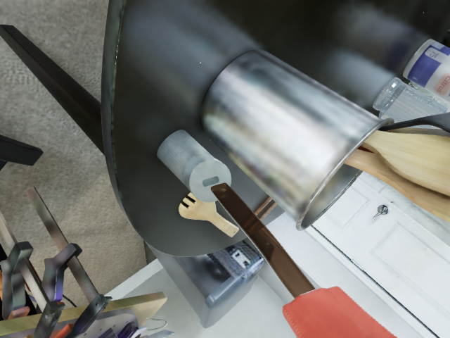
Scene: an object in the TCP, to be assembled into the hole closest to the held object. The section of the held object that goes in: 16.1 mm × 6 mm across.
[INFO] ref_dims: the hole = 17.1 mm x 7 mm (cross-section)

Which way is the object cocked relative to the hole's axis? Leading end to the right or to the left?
right
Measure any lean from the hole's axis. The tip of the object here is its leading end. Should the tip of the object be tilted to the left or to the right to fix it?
The tip should be tilted to the left.
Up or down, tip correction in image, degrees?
Down 2°
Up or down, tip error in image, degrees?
Up 2°
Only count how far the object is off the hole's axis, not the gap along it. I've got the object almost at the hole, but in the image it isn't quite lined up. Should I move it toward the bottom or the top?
top
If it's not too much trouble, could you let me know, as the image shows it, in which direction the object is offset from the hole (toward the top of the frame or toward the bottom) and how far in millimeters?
Toward the bottom of the frame, 3 mm
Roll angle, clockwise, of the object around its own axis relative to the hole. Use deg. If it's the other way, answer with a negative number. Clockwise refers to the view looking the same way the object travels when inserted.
0
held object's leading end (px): (218, 186)
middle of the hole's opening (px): (210, 181)
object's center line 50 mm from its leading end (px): (234, 205)
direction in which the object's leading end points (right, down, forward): [-0.27, -0.25, 0.93]
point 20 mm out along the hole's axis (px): (216, 186)
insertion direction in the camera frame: [-0.31, -0.20, 0.93]
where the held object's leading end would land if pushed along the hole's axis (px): (214, 183)
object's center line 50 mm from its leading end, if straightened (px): (236, 202)
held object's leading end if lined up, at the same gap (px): (214, 184)
